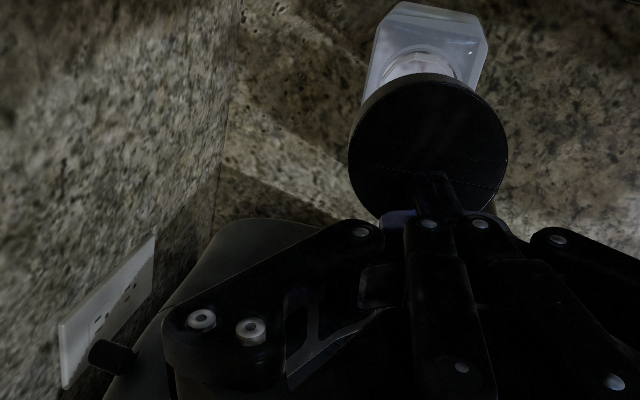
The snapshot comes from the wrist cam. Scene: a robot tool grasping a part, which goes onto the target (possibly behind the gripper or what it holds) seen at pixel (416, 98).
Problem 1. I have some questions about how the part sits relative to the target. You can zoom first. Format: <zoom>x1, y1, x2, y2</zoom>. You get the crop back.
<zoom>230, 0, 570, 340</zoom>
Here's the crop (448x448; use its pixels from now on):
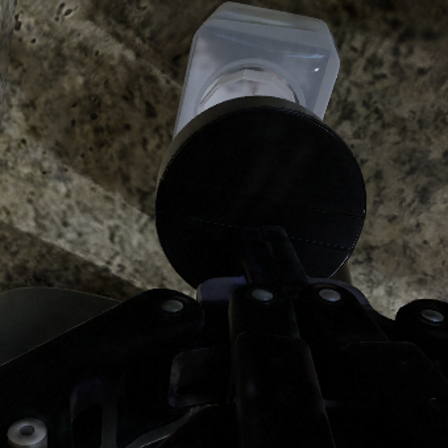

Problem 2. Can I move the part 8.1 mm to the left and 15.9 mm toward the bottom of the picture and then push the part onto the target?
Not yet. Tilt the part's back end 9° to the left and 4° toward the bottom of the picture, pivoting on its leading end. Then make that move, and push it straight on.
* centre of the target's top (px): (245, 129)
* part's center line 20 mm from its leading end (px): (258, 213)
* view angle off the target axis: 16°
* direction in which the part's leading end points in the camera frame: [0.08, -0.40, 0.91]
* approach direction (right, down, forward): [0.24, -0.45, 0.86]
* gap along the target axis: 122.5 mm
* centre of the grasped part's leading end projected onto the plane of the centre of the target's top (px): (266, 96)
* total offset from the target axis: 17.8 mm
